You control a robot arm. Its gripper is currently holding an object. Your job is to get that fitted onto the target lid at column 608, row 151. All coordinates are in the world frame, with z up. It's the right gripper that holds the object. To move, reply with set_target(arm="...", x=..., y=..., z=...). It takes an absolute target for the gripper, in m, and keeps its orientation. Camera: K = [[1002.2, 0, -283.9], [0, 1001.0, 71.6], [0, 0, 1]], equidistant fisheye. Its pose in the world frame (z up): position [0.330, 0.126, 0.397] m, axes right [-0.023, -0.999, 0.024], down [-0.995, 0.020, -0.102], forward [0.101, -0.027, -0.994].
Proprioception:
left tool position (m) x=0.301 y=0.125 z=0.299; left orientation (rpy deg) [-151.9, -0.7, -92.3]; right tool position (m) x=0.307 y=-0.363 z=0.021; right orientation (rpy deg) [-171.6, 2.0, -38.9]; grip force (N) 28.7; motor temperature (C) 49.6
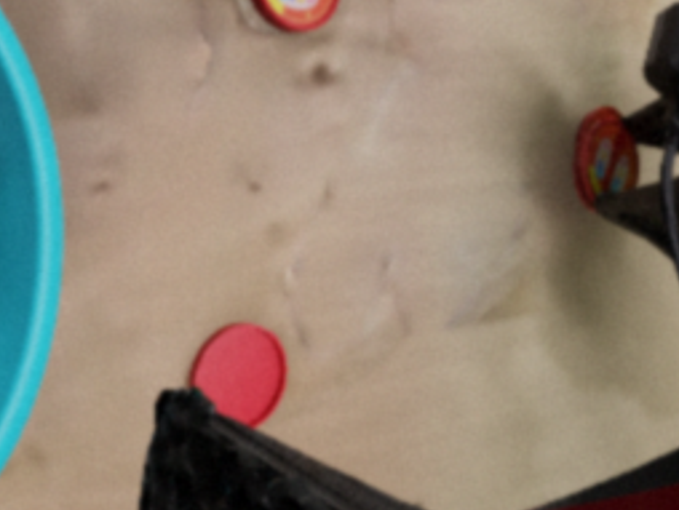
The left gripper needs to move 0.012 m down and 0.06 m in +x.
set_target(arm="left", x=0.361, y=0.125, z=0.287)
